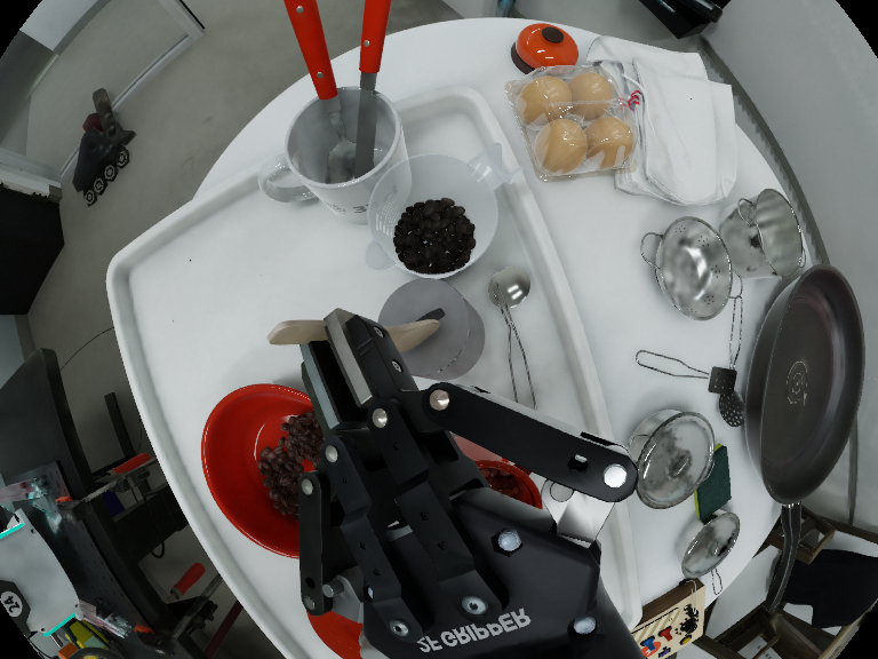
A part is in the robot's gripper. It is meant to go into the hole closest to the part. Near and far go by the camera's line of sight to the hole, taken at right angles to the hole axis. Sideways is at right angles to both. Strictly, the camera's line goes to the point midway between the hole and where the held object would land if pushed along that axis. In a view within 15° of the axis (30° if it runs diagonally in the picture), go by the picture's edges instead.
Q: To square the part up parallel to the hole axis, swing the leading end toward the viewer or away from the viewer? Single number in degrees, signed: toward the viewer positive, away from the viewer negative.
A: 4
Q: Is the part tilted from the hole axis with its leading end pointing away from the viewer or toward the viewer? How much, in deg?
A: away, 4°
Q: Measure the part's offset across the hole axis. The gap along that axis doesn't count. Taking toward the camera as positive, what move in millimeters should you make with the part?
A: -8 mm
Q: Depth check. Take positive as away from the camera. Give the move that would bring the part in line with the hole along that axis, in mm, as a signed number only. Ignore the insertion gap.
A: +8
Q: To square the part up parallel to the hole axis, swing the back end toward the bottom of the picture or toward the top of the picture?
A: up
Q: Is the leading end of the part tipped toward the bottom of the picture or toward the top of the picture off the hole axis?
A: up
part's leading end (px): (427, 335)
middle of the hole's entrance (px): (420, 325)
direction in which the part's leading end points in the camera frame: [0.34, 0.03, 0.94]
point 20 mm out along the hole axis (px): (407, 318)
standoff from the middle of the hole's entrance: 1 mm
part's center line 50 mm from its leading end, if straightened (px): (390, 317)
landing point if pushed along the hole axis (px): (427, 336)
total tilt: 10°
